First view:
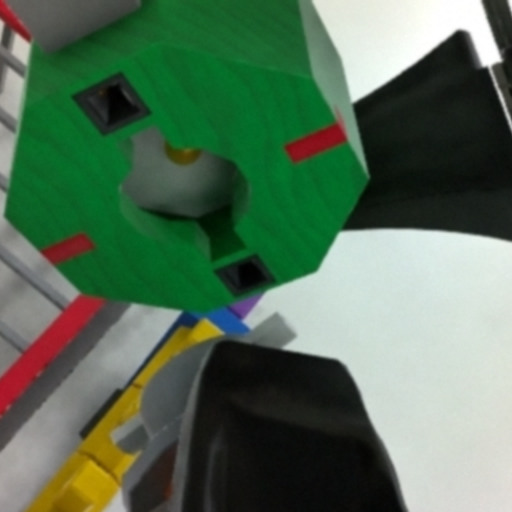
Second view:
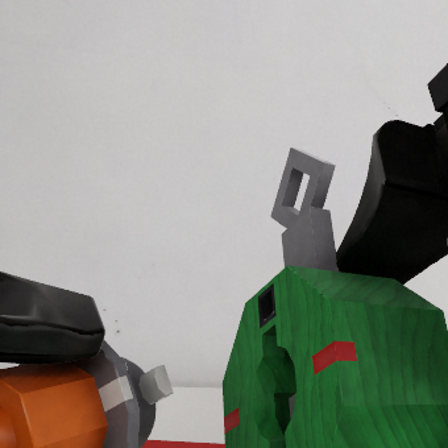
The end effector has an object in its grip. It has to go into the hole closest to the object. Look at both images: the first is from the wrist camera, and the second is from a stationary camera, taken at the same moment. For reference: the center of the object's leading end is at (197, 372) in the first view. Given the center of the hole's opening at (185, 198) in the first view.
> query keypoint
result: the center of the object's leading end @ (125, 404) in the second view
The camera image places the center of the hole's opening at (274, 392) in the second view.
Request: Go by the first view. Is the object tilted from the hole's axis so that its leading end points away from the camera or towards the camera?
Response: Towards
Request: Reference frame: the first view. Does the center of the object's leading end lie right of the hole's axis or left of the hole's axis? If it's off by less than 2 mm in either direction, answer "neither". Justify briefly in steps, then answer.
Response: Leading end at (197, 372), hole at (185, 198)
Gap along the axis ≈ 39.8 mm
Pushed straight in, it lands at (189, 206)
Its miss has a component of 3.9 px right
Scale that way ≈ 5.14 px/mm
Offset = 3.9 / 5.14 = 0.8 mm
Answer: neither
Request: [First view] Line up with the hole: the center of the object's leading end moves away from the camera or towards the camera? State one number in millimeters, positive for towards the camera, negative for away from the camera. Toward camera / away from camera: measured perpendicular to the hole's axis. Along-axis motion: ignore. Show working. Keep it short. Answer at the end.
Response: The first view: leading end at (197, 372), hole at (185, 198)
The second view: leading end at (125, 404), hole at (274, 392)
Let g be the gap along the axis, d the offset away from the first view's camera, and s the offset to the right in the first view
s ≈ 0.8 mm
In the first view it looks 29.1 mm out along the axis: 0.69 g + 0.72 d = 29.1
In the second view it looks 2.3 mm across the axis (down is positive): 0.98 d + 0.18 s = 2.3
Solving: g = 39.9 mm, d = 2.2 mm
Answer: 2.2
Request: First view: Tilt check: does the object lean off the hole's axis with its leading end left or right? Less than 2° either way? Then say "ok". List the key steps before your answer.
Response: Leading end at (197, 372)
10 mm back along its center line: (225, 421)
If it were straight, that would be at (199, 423)
The difference has a component of 26.1 px right
At about 6.19 px/mm, that's 26.1 / 6.19 = 4.2 mm
Its rear end leans asin(4.2 / 10) = 25° that way, so its leading end points left
Answer: Left
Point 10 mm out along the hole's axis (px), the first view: (186, 235)
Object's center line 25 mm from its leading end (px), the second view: (23, 433)
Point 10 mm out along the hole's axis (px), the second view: (240, 393)
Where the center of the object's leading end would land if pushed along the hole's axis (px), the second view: (274, 401)
